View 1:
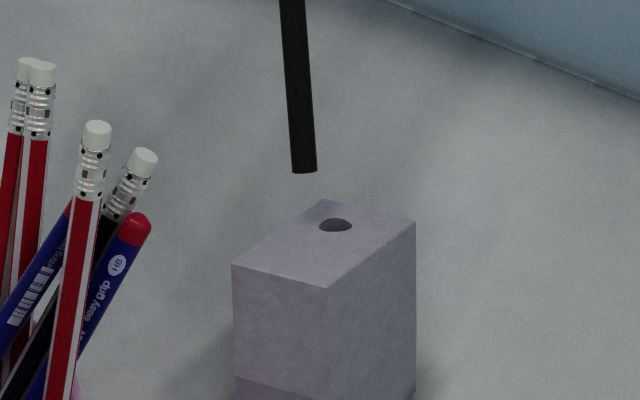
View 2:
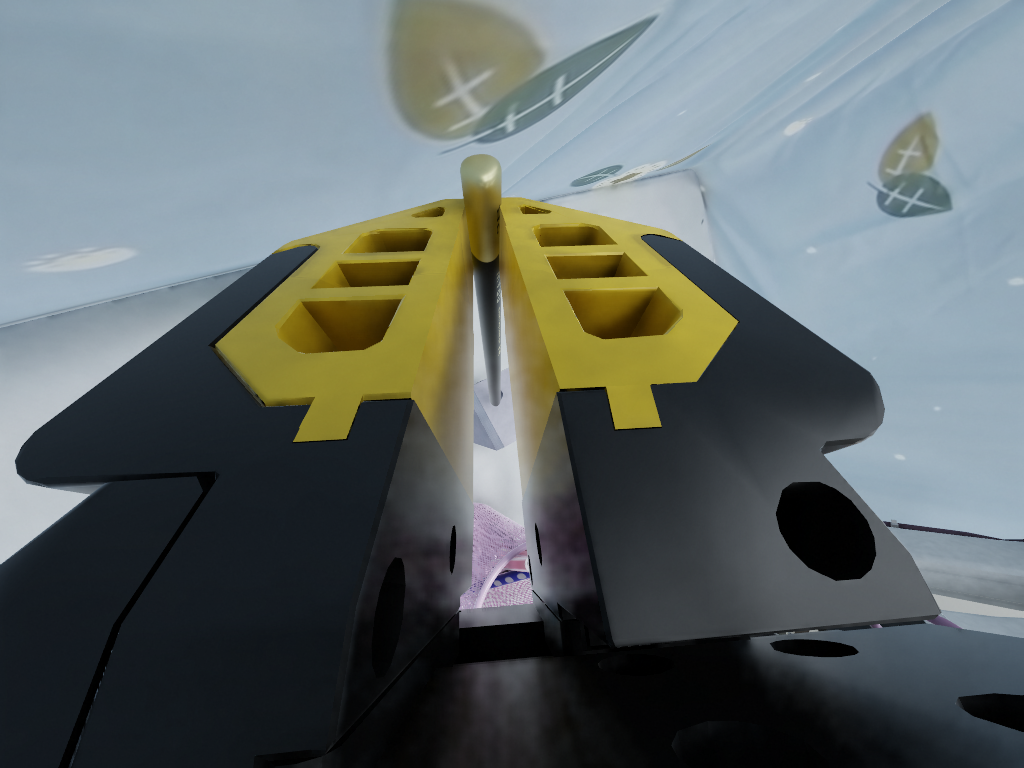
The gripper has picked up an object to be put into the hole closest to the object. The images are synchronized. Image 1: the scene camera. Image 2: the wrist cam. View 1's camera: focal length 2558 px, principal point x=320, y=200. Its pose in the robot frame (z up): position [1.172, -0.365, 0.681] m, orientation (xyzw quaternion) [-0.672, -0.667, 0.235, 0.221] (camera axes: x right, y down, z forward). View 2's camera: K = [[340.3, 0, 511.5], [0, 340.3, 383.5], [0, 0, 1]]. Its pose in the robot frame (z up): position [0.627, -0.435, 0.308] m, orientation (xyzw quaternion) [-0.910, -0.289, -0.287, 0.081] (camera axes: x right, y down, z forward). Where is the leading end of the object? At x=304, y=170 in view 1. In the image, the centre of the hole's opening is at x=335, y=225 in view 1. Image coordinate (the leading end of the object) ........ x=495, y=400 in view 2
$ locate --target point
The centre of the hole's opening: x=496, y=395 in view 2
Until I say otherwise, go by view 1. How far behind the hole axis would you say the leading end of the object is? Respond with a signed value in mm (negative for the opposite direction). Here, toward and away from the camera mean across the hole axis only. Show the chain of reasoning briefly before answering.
View 1: leading end at x=304, y=170, hole at x=335, y=225
View 2: leading end at x=495, y=400, hole at x=496, y=395
Let g be the gap along the axis, d the offset away from view 1's camera, and s the offset to the right in view 1
s ≈ -8.2 mm
In view 1 it looks 15.4 mm out along the axis: 0.91 g + 0.43 d = 15.4
In view 2 it looks 1.3 mm across the axis (right is positive): -1.0 d - 0.07 s = 1.3
Solving: g = 17.3 mm, d = -0.7 mm
=> -0.7

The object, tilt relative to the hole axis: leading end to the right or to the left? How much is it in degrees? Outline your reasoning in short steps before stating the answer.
Leading end at x=304, y=170
30 mm back along its center line: x=296, y=65
If it were straight, that would be at x=302, y=70
The difference has a component of 5.6 px to the left
At about 3.64 px/mm, that's 5.6 / 3.64 = 1.5 mm
Its tail end leans asin(1.5 / 30) = 3° that way, so its leading end points to the right
=> 3 deg right

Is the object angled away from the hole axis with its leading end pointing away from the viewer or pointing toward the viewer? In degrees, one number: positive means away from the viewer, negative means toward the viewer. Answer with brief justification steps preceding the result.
If it were straight, the object would be seen about 66° from end-on
It's seen about 75° from end-on
Its tail end leans 75 - 66 = 9° away from the viewer, so its leading end points toward the viewer
=> -9

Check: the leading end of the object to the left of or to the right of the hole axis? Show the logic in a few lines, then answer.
Leading end at x=304, y=170, hole at x=335, y=225
Gap along the axis ≈ 17.4 mm
Pushed straight in, it lands at x=306, y=226
Its miss has a component of 29.1 px to the left
Scale that way ≈ 3.55 px/mm
Offset = 29.1 / 3.55 = 8.2 mm
=> Left
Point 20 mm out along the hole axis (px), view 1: x=333, y=160
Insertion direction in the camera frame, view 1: [0.02, 0.91, 0.42]
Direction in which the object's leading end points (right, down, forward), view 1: [0.07, 0.96, 0.27]
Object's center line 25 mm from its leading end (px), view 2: x=494, y=390
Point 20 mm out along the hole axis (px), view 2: x=501, y=388
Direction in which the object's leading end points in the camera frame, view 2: [-0.03, 0.28, 0.96]
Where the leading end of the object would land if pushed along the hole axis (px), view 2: x=491, y=405

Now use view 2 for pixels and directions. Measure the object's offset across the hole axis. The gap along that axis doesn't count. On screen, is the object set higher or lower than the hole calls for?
lower

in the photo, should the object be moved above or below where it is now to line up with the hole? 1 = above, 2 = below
1
